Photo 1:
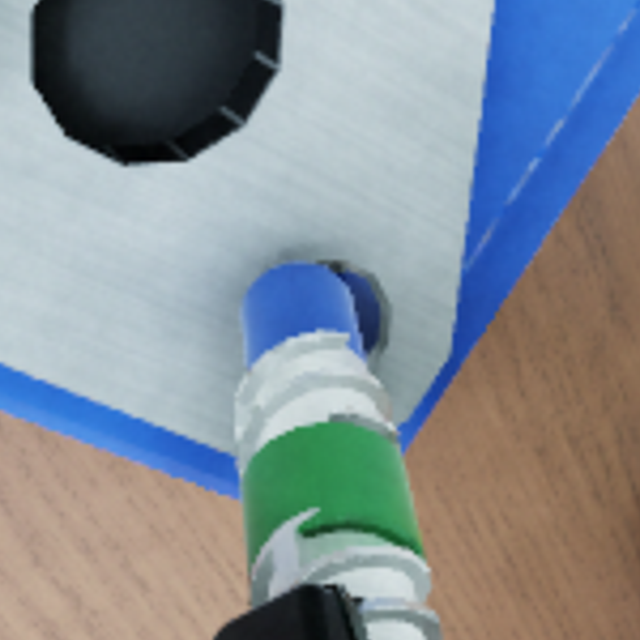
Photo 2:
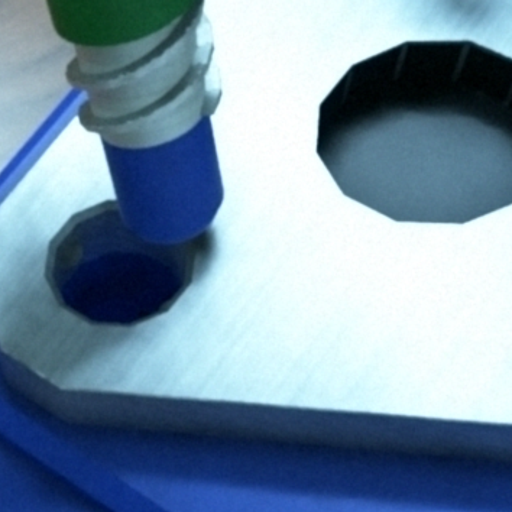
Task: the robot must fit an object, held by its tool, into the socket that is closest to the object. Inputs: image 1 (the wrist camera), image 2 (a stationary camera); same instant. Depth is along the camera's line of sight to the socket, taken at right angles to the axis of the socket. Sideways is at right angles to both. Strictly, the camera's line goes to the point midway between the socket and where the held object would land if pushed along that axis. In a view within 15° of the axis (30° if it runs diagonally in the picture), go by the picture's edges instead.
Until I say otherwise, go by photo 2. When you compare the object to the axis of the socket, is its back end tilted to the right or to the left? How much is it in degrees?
Left, 11°
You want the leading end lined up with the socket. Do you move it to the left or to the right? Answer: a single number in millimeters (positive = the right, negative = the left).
-8.5
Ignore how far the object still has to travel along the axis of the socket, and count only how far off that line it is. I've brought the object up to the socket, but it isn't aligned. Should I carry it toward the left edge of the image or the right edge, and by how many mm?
The left edge, 8.5 mm
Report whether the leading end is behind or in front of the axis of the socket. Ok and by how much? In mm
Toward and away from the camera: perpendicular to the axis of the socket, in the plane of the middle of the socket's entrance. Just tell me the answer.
Behind, 5.4 mm
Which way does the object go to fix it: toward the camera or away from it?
Toward the camera, 5.4 mm.
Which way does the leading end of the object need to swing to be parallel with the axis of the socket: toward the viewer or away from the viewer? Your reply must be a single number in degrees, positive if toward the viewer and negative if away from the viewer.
-17
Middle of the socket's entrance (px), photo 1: [319, 333]
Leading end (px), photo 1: [295, 298]
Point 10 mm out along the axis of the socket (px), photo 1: [347, 361]
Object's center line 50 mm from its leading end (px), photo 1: [333, 550]
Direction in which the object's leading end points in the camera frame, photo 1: [-0.11, -0.72, 0.69]
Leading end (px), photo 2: [174, 216]
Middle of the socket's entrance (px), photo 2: [119, 261]
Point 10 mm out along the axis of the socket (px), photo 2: [117, 228]
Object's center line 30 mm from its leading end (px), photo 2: [138, 56]
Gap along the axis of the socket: 4.1 mm
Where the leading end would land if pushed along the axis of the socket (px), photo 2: [174, 230]
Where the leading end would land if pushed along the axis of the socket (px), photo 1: [284, 287]
